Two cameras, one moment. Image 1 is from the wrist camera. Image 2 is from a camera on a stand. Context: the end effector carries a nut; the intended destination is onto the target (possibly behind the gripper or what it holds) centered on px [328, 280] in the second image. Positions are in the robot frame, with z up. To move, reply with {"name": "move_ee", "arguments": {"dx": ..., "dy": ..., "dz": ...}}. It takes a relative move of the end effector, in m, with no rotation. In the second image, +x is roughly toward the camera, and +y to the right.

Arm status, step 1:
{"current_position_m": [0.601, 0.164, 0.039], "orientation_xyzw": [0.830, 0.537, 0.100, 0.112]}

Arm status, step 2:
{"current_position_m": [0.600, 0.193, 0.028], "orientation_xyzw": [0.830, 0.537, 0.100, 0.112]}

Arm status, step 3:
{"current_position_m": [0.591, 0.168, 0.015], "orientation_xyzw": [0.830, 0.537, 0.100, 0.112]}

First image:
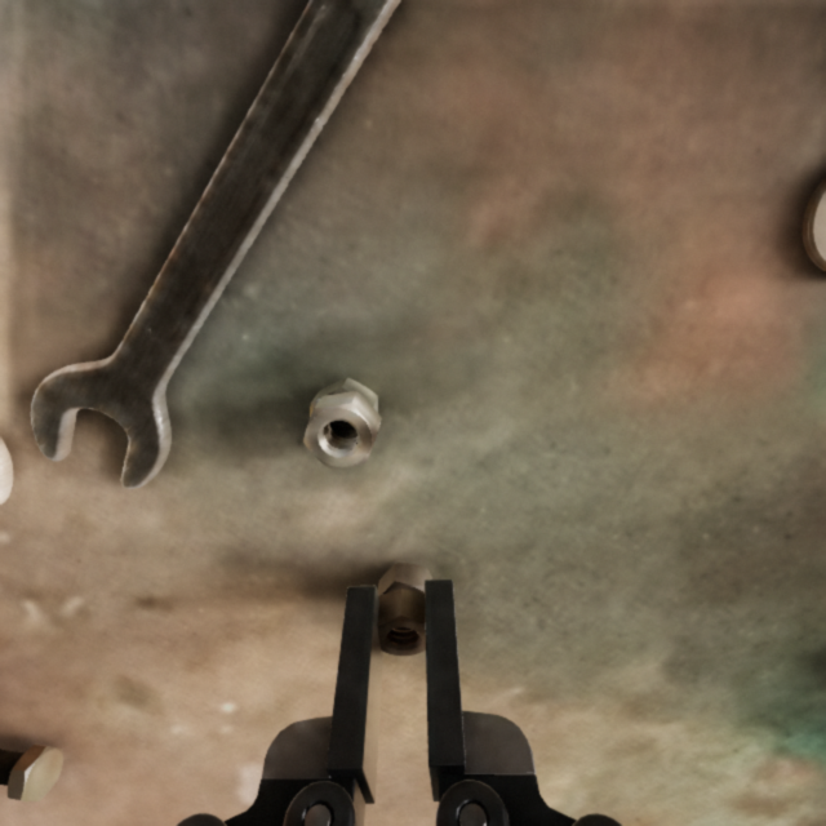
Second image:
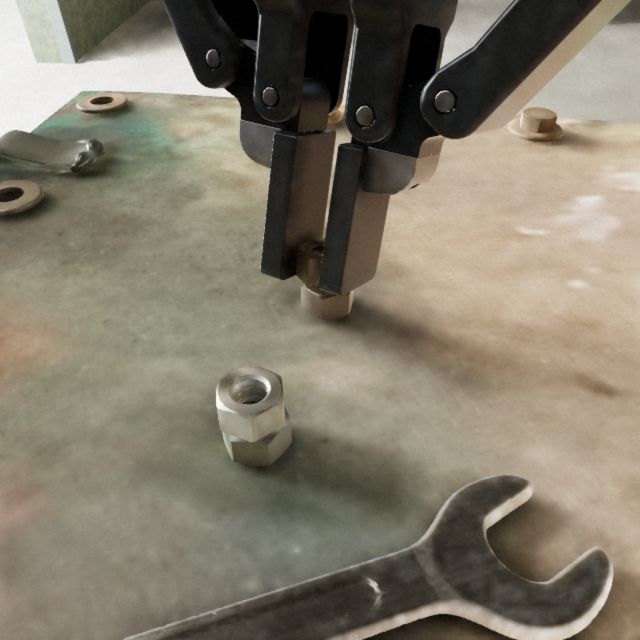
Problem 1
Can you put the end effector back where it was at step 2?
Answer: {"name": "move_ee", "arguments": {"dx": 0.009, "dy": 0.025, "dz": 0.013}}
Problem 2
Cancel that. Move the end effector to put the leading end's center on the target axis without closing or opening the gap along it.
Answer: {"name": "move_ee", "arguments": {"dx": -0.003, "dy": 0.001, "dz": 0.000}}
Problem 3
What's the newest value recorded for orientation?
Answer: [0.830, 0.537, 0.100, 0.112]
